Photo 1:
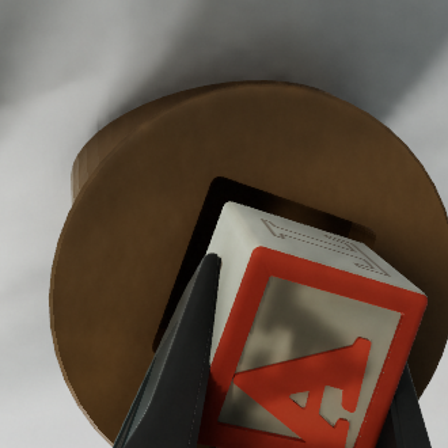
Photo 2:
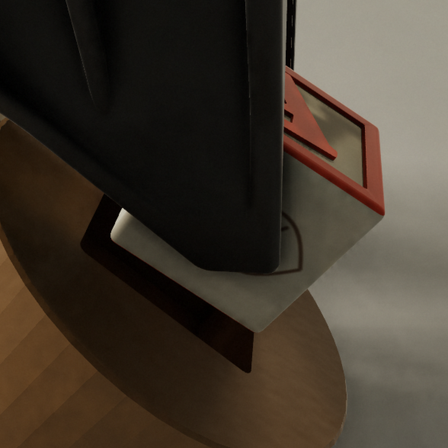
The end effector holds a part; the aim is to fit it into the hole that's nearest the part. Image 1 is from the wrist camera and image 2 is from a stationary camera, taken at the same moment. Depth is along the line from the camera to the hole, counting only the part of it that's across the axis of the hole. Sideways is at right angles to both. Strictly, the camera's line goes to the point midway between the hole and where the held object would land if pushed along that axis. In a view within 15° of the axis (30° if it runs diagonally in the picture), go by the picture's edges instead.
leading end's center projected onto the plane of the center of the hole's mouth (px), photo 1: (267, 289)
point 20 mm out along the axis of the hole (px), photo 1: (286, 317)
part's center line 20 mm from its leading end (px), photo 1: (297, 337)
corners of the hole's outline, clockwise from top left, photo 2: (118, 160), (258, 268), (251, 377), (78, 247)
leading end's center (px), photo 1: (271, 295)
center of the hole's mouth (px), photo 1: (268, 289)
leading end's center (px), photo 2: (195, 241)
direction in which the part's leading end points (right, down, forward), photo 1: [-0.29, -0.10, 0.95]
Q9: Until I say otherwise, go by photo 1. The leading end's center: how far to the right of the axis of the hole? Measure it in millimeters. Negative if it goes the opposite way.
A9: -0.2
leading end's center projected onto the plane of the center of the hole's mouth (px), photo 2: (178, 258)
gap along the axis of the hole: 4.8 mm
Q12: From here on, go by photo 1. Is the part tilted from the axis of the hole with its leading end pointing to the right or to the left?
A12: left
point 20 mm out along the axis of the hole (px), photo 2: (254, 184)
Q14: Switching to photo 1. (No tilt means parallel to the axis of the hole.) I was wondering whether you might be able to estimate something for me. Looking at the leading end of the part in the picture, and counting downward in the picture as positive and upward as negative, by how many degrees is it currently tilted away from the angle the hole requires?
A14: -6°
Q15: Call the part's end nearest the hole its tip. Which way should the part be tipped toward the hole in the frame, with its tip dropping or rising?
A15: dropping
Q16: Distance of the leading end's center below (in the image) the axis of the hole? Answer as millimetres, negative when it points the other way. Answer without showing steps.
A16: 0.0
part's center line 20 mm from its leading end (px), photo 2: (266, 162)
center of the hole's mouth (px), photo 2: (179, 259)
